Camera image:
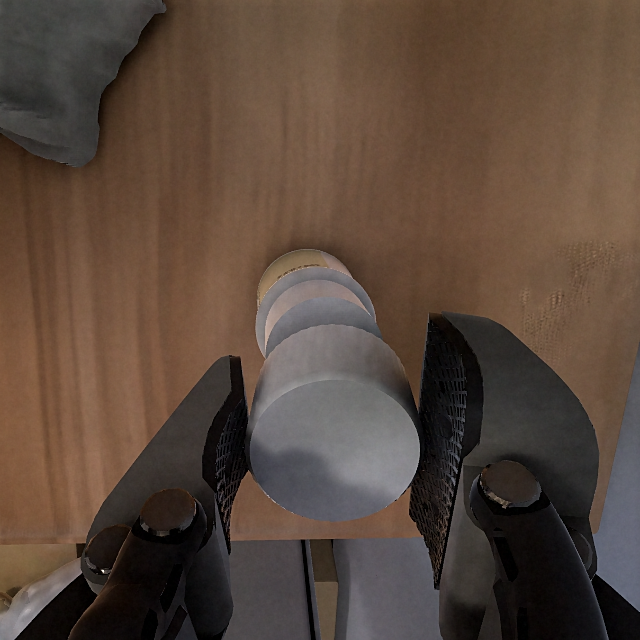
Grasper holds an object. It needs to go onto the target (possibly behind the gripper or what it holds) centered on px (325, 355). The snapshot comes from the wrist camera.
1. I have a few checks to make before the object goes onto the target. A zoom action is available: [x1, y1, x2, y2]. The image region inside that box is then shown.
[170, 200, 430, 460]
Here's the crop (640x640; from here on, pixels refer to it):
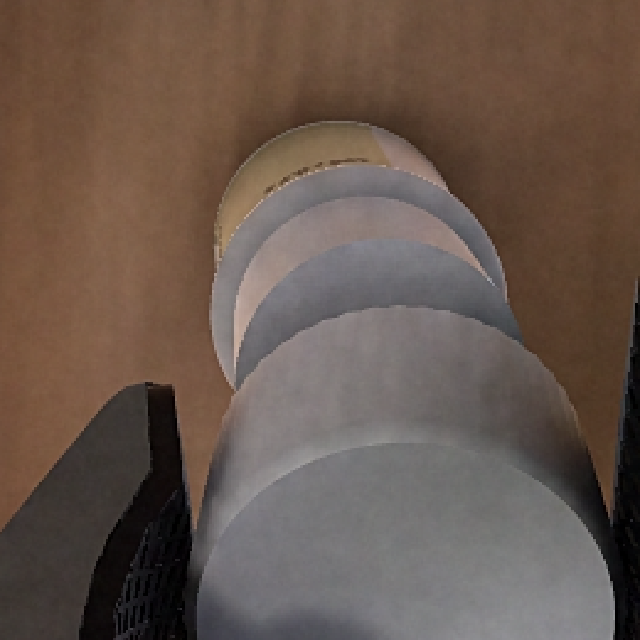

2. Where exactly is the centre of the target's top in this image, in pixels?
(382, 381)

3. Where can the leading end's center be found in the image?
(400, 477)

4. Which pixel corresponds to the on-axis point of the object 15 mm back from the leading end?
(403, 564)

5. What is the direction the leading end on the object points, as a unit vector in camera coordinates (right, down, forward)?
[0.00, -0.38, 0.92]

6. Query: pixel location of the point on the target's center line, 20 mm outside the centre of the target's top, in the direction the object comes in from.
(405, 451)

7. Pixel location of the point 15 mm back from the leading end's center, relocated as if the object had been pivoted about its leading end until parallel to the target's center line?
(420, 546)

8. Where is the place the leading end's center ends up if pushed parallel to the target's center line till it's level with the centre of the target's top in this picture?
(381, 416)

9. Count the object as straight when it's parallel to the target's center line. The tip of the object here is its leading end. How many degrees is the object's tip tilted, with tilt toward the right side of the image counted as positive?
7°

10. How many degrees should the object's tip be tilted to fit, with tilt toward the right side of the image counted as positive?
-7°

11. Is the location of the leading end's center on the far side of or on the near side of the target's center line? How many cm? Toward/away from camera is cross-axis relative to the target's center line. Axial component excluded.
far side, 0.38 cm

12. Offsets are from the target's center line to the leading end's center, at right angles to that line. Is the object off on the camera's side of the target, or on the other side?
the other side

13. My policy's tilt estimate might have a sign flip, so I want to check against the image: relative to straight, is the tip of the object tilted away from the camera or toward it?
The tip is tilted toward the camera.

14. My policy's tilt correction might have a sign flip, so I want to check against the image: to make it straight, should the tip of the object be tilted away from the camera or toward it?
The tip should be tilted away from the camera.

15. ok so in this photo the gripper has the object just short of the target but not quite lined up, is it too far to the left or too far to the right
too far to the left

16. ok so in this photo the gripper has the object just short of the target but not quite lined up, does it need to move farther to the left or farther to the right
farther to the right

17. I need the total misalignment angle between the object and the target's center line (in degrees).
9°
